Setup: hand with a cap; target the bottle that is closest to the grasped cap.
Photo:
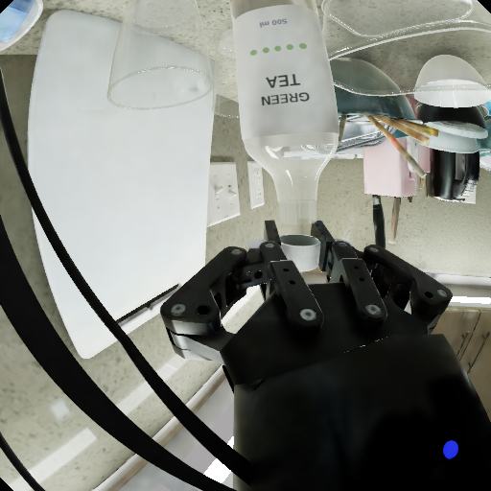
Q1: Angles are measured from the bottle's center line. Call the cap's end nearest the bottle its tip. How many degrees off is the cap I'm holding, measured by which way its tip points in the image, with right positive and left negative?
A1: 4°

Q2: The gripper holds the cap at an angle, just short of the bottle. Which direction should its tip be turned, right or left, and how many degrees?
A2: Left, 4 degrees

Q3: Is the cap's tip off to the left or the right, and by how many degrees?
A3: The right, 4°
